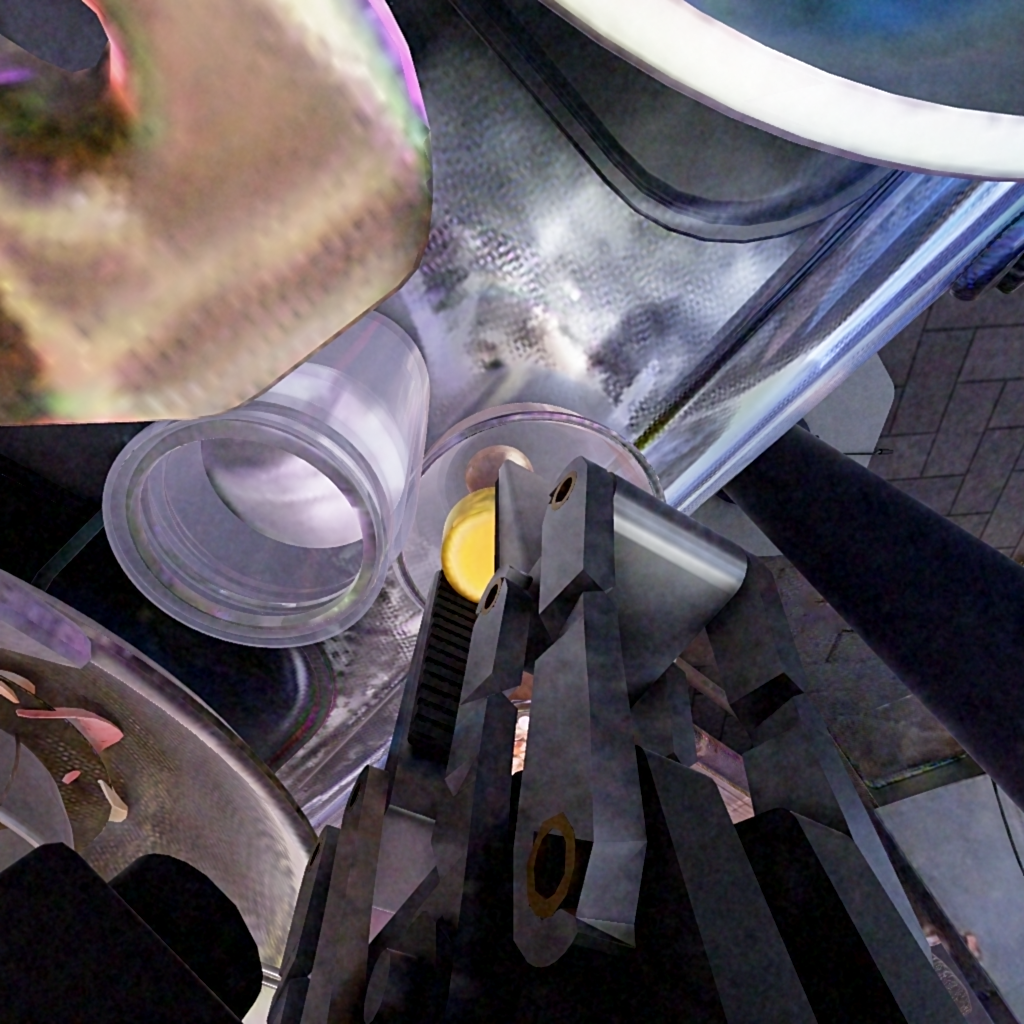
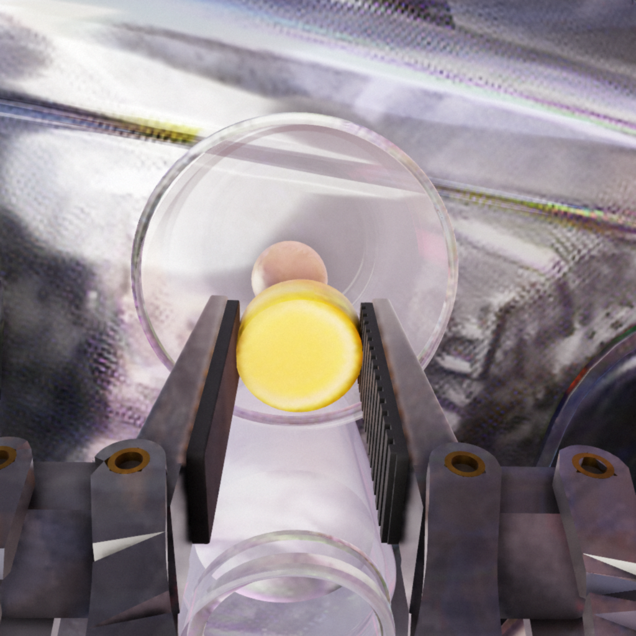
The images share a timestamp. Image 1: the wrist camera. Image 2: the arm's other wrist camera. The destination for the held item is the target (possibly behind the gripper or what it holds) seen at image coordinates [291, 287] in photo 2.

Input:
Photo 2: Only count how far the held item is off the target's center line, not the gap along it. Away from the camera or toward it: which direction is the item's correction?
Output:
Toward the camera.
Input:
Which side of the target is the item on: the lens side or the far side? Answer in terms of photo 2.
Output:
the far side
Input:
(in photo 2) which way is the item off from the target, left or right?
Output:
right
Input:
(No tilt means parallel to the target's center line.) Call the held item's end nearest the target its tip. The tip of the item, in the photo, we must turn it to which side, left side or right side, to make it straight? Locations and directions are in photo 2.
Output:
left
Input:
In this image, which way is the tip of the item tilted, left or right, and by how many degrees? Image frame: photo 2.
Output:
Right, 3 degrees
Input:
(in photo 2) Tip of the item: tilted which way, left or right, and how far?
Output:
3° to the right
